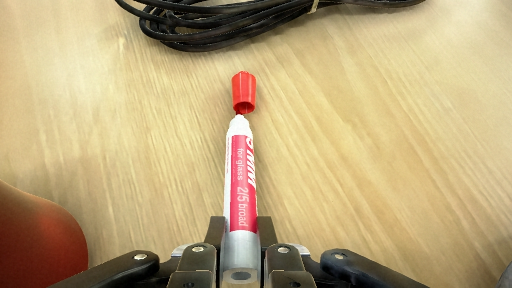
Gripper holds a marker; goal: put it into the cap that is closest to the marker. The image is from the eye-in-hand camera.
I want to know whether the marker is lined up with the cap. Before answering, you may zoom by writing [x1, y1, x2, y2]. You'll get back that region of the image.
[190, 80, 290, 180]
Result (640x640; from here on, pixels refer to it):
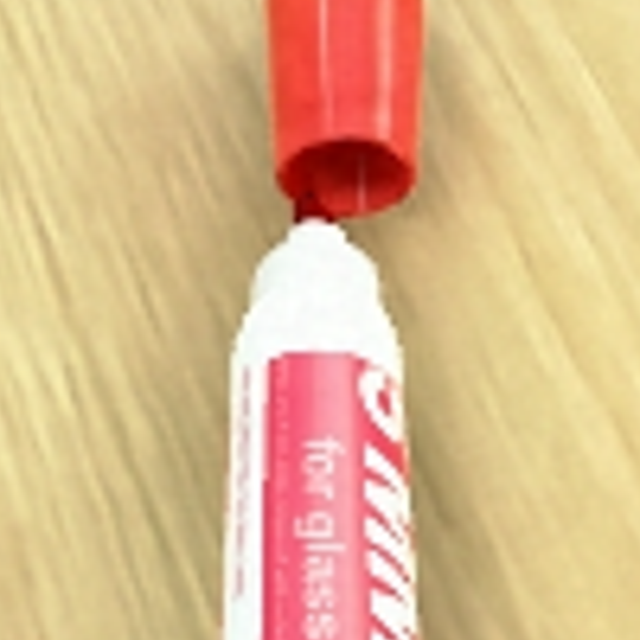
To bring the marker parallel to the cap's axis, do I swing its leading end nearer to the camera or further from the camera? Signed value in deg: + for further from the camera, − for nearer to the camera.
-16
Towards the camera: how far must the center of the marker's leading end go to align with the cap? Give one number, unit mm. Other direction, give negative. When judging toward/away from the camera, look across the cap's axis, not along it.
2
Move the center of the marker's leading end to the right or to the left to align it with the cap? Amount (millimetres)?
Right, 4 mm
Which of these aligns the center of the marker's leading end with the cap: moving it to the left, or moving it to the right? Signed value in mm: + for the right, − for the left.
4
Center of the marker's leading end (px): (308, 200)
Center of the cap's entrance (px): (346, 178)
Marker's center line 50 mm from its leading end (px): (311, 560)
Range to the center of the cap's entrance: 22.4 cm
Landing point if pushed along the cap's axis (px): (308, 187)
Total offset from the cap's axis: 4 mm
